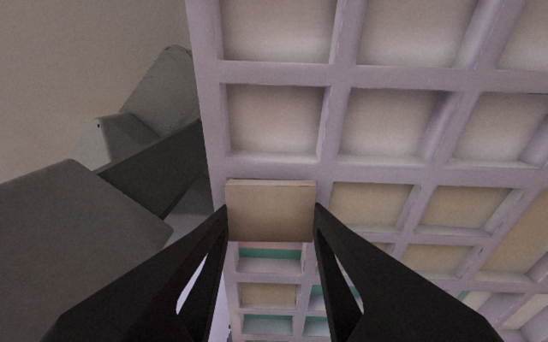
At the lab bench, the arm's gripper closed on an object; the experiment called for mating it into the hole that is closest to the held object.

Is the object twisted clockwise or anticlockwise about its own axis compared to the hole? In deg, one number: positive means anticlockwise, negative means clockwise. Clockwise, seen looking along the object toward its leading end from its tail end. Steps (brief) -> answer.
Across its leading end, its midline runs from (230, 207) to (311, 208)
Matched to the hole, that would run from (230, 206) to (311, 209)
So it's rolled about 2° anticlockwise
Answer: 2

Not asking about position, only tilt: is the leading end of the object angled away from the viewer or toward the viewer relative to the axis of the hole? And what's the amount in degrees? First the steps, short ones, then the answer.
Leading end at (271, 207)
10 mm back along its center line: (270, 215)
If it were straight, that would be at (270, 217)
The difference has a component of 2.6 px toward the viewer
At about 1.32 px/mm, that's 2.6 / 1.32 = 2.0 mm
Its tail end leans asin(2.0 / 10) = 12° that way, so its leading end points away from the viewer
Answer: 12° away

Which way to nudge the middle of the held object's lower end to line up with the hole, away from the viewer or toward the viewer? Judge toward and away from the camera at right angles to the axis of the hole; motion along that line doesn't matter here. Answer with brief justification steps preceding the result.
Leading end at (271, 207), hole at (271, 205)
Gap along the axis ≈ 5.0 mm
Pushed straight in, it lands at (271, 202)
Its miss has a component of 3.0 px toward the viewer
Scale that way ≈ 1.21 px/mm
Offset = 3.0 / 1.21 = 2.5 mm
Answer: away
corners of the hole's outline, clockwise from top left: (226, 177), (317, 180), (309, 230), (231, 227)
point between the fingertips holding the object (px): (270, 211)
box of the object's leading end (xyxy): [228, 179, 313, 233]
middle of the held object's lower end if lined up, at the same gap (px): (271, 210)
